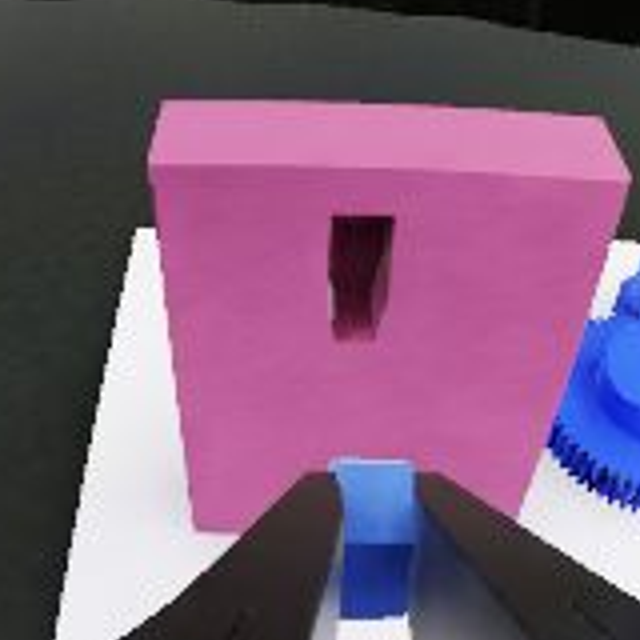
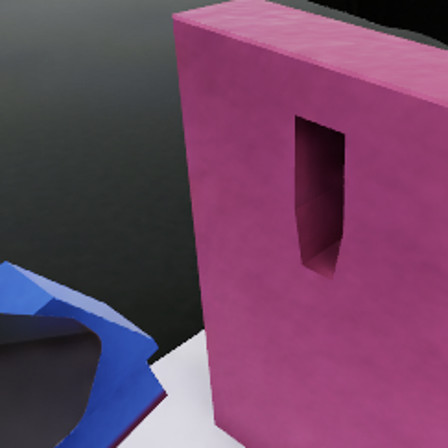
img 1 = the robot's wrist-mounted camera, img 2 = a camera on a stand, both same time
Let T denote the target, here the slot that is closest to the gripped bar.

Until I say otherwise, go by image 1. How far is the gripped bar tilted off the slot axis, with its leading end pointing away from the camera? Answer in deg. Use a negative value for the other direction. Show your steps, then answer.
If it were straight, the gripped bar would be seen about 52° from end-on
It's seen about 68° from end-on
Its rear end leans 68 - 52 = 16° away from the camera, so its leading end points toward the camera
Final answer: -16
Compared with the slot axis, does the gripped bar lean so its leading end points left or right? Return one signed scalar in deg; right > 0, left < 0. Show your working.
Leading end at (365,456)
20 mm back along its center line: (368,603)
If it were straight, that would be at (370,587)
The difference has a component of 2.3 px left
At about 8.15 px/mm, that's 2.3 / 8.15 = 0.3 mm
Its rear end leans asin(0.3 / 20) = 1° that way, so its leading end points right
Final answer: +1
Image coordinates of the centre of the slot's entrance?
(359,282)
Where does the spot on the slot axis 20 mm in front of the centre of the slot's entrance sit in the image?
(363,373)
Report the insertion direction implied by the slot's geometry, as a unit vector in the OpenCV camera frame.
[0.04, -0.74, 0.68]
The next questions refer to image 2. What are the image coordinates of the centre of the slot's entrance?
(318,204)
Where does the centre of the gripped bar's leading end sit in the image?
(127,316)
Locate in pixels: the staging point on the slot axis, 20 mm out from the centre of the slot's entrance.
(223,260)
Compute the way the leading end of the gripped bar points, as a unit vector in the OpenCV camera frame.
[0.58, -0.63, 0.51]
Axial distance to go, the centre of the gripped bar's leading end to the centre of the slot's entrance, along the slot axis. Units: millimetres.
35.1 mm
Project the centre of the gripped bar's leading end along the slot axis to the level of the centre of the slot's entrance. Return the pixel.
(317,204)
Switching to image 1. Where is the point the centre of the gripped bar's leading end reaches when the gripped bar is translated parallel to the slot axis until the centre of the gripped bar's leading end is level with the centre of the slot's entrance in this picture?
(357,283)
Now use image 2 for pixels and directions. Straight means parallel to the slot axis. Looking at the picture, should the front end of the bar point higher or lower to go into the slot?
lower
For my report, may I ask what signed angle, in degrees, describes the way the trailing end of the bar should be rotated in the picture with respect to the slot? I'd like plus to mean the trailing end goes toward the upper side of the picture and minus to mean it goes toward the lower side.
+12°
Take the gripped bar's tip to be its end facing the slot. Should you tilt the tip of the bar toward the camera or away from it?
away
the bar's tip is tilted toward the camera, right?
yes
